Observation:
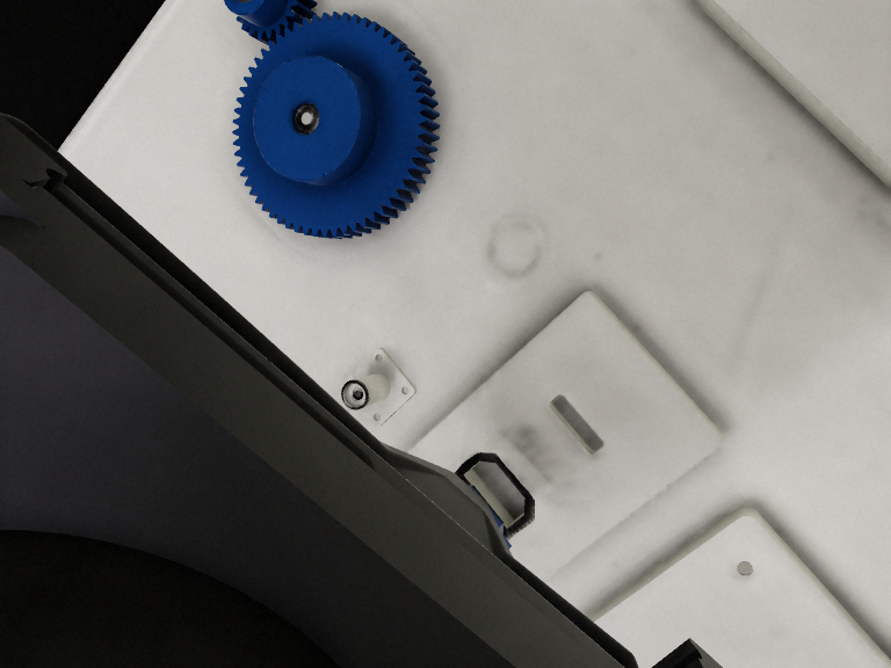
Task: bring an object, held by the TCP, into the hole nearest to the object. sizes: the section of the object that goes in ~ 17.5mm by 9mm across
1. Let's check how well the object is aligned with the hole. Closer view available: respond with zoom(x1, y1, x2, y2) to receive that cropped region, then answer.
zoom(400, 440, 550, 590)
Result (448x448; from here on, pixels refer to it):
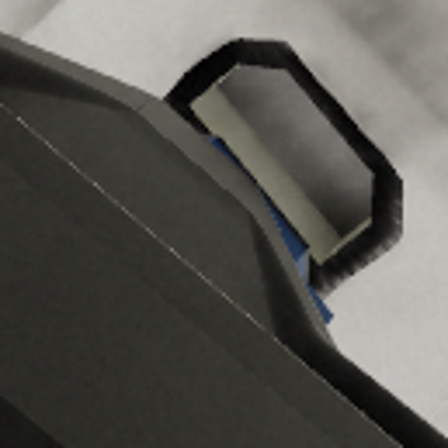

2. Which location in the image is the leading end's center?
(224, 224)

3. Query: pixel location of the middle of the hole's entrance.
(290, 154)

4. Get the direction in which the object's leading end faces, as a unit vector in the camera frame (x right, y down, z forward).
[0.29, 0.02, 0.96]

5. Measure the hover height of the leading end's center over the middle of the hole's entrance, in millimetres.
20.7 mm

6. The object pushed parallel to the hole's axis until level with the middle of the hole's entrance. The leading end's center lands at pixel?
(296, 156)

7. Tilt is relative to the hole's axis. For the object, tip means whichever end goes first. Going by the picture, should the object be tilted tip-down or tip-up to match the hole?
tip-up

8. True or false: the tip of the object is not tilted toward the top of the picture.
True

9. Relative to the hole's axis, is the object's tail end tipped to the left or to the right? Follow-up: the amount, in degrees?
Right, 4°

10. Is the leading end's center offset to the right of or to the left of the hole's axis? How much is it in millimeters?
Right, 0.6 mm

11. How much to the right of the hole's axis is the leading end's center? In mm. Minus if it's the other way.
+0.6

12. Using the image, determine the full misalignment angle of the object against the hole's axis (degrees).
6°
